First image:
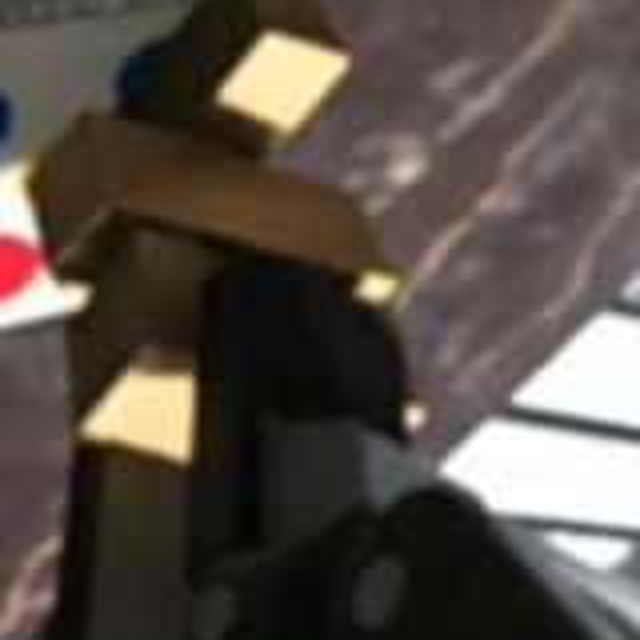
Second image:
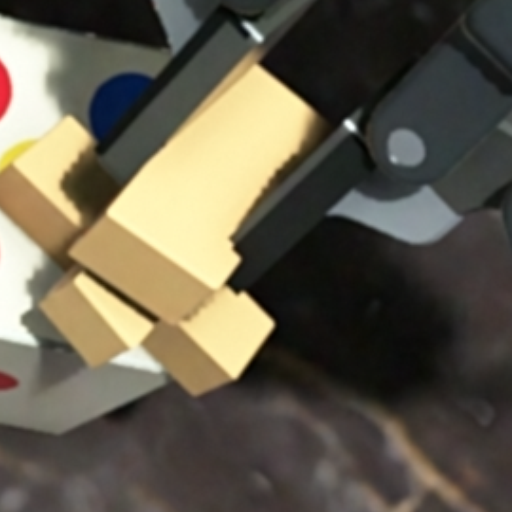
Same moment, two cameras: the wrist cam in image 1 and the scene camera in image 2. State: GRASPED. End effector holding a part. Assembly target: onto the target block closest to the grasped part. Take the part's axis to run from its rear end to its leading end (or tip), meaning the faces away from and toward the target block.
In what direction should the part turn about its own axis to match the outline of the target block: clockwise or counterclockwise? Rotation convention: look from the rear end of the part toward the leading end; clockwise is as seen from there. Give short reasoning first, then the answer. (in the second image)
Across its leading end, its midline runs from (135, 169) to (230, 251)
Matched to the target block, that would run from (137, 167) to (228, 253)
So it's rolled about 3° counterclockwise
Answer: Clockwise
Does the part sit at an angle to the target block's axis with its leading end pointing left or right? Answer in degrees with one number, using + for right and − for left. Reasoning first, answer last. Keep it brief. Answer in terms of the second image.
Leading end at (183, 210)
10 mm back along its center line: (212, 182)
If it were straight, that would be at (213, 191)
The difference has a component of 0.7 px left
At about 6.58 px/mm, that's 0.7 / 6.58 = 0.1 mm
Its rear end leans asin(0.1 / 10) = 1° that way, so its leading end points right
Answer: 1
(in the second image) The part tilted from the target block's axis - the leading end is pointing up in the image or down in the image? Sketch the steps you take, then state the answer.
Leading end at (183, 210)
10 mm back along its center line: (212, 182)
If it were straight, that would be at (213, 191)
The difference has a component of 8.6 px up in the image
At about 6.8 px/mm, that's 8.6 / 6.8 = 1.3 mm
Its rear end leans asin(1.3 / 10) = 7° that way, so its leading end points down in the image
Answer: Down
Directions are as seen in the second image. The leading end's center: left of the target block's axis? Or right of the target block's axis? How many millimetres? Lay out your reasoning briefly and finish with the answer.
Leading end at (183, 210), target block at (190, 220)
Gap along the axis ≈ 2.8 mm
Pushed straight on, it lands at (175, 215)
Its miss has a component of 16.2 px left
Scale that way ≈ 6.36 px/mm
Offset = 16.2 / 6.36 = 2.5 mm
Answer: Left, 2.5 mm
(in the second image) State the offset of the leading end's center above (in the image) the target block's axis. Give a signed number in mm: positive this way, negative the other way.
0.4
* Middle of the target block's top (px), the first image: (232, 282)
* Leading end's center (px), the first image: (236, 316)
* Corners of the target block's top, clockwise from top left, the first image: (108, 200), (400, 282), (334, 349), (41, 282)
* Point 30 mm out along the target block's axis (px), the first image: (313, 514)
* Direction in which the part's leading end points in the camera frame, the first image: [-0.18, -0.71, 0.68]
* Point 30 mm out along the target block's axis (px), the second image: (287, 160)
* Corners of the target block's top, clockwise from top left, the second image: (242, 100), (301, 163), (135, 349), (69, 283)
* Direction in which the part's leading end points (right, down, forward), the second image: [-0.49, 0.35, 0.80]
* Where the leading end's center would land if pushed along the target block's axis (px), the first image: (230, 296)
